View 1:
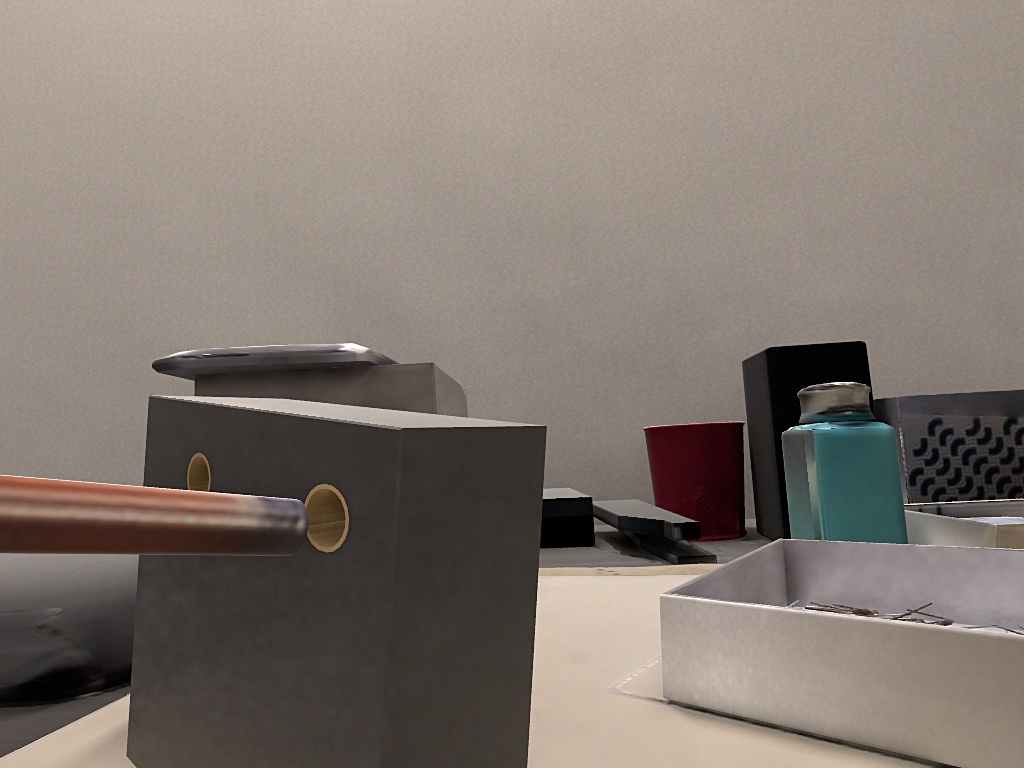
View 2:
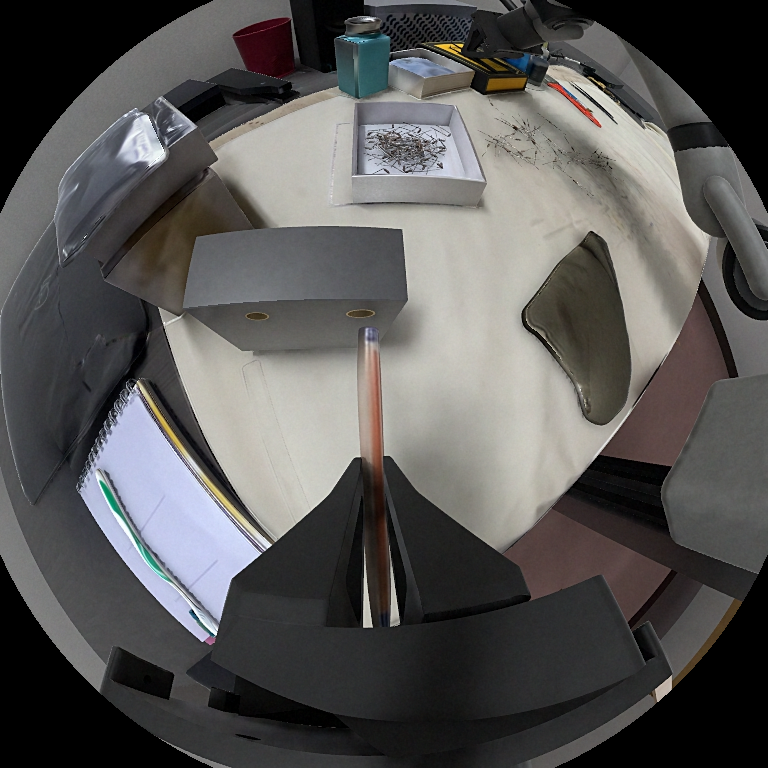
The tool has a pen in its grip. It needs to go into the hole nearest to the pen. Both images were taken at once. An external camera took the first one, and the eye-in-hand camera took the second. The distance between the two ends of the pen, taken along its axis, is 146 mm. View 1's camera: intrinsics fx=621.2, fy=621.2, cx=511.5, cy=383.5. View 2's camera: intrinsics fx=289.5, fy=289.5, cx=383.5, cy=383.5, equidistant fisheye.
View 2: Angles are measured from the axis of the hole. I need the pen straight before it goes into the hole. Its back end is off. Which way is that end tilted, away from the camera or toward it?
Toward the camera.
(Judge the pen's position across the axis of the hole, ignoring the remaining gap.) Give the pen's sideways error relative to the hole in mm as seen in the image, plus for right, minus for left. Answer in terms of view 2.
+3 mm
